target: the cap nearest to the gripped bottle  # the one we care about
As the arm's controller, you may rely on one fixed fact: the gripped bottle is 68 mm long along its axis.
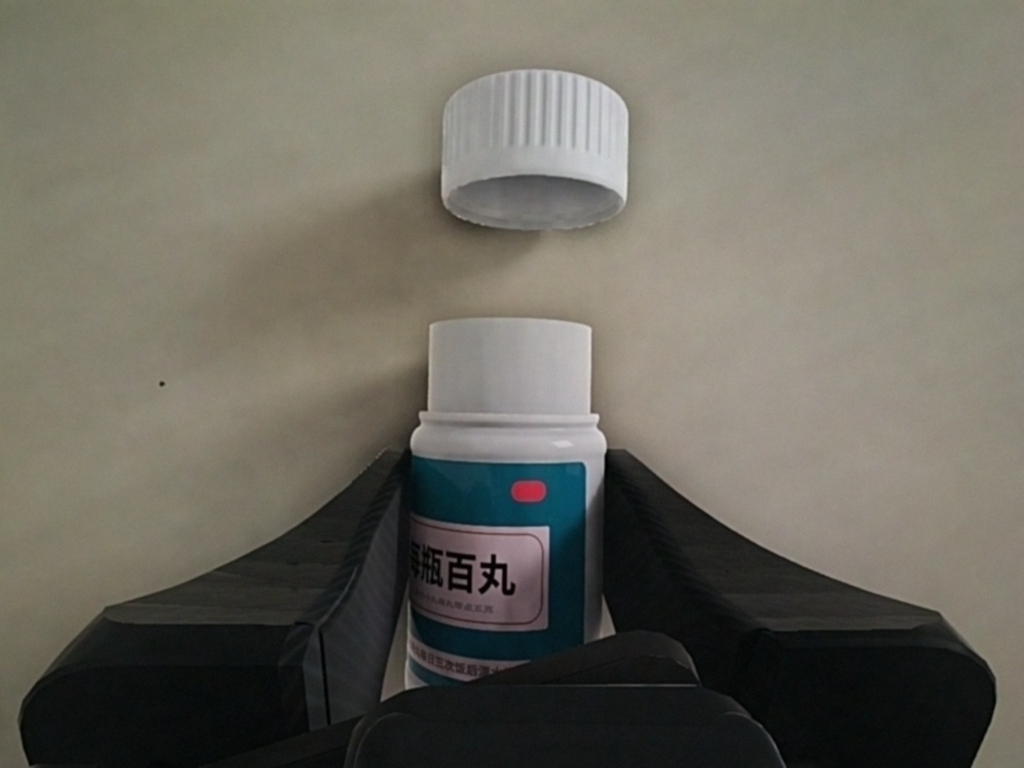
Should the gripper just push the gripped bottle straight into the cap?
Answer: Not yet. Shift the gripped bottle 3.9 mm to the right and 1.9 mm away from the viewer. Then guide it straight in.
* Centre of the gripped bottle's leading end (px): (510, 328)
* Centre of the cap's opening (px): (533, 206)
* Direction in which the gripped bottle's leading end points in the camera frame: [0.02, -1.00, 0.03]
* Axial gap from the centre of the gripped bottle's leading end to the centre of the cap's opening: 24.1 mm
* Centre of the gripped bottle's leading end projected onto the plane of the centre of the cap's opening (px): (513, 202)
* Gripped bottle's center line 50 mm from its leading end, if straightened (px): (504, 593)
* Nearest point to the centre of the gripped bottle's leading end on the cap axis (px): (530, 330)
